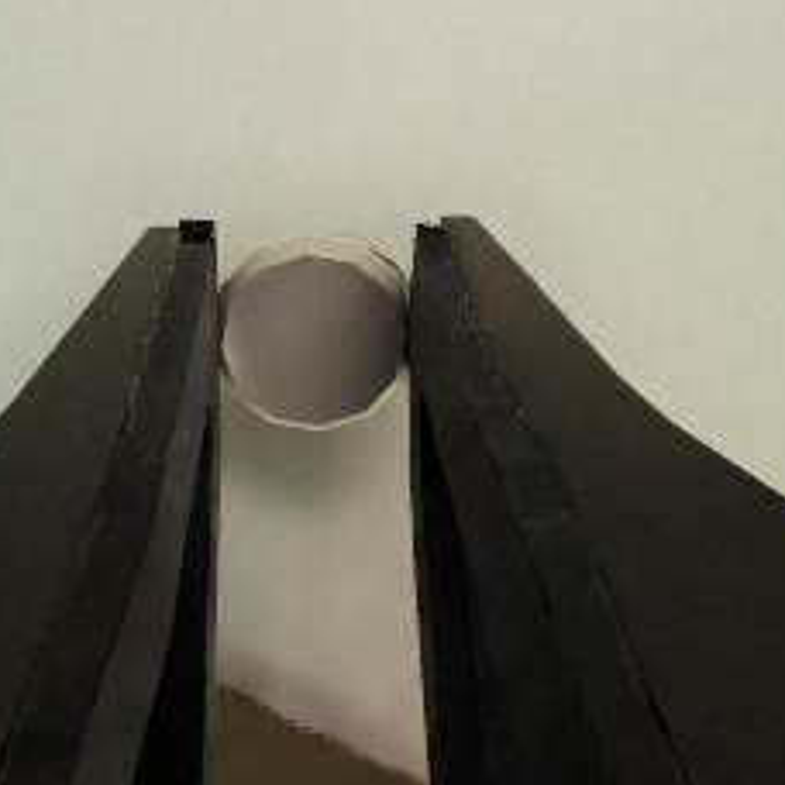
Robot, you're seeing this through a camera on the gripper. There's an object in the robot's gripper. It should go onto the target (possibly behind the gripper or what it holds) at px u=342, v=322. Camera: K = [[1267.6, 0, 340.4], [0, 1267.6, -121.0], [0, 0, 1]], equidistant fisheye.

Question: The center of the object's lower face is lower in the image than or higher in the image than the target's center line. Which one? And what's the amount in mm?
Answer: 0.0 mm

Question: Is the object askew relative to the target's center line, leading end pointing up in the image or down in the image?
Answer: Up
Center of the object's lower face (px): (312, 325)

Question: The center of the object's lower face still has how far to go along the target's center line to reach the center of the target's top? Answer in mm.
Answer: Unclear when looking along the axis: roughly 0 to 12 mm. A side view would help.
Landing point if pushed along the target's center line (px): (312, 321)
